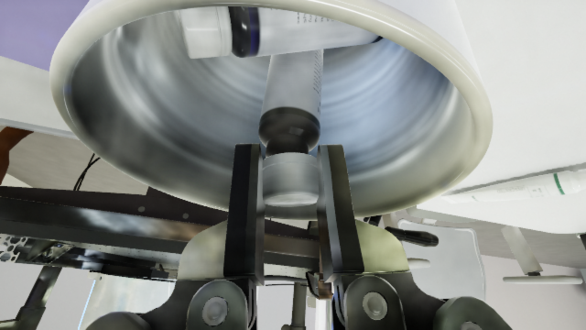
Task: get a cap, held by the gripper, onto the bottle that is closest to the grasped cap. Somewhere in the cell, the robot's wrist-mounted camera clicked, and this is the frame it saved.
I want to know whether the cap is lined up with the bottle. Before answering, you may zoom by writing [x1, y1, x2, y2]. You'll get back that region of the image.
[240, 120, 340, 220]
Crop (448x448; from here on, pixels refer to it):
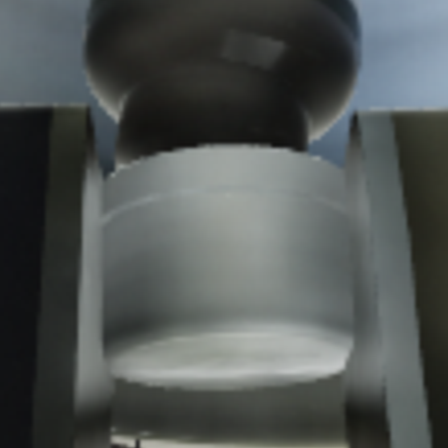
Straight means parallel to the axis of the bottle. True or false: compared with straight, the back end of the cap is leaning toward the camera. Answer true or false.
false
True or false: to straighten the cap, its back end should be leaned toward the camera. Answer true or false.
true
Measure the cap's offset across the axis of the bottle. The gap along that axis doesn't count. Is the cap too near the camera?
Yes
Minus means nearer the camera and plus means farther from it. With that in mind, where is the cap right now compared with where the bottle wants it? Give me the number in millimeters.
-1.9 mm
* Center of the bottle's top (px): (209, 168)
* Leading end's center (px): (226, 197)
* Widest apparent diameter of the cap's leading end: 268 px
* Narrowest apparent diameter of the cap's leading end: 98 px
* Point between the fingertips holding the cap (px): (225, 183)
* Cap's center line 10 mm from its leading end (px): (229, 318)
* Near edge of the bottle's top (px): (213, 119)
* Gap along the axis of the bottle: 3.5 mm
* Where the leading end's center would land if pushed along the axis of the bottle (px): (229, 159)
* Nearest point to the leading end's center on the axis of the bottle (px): (205, 206)
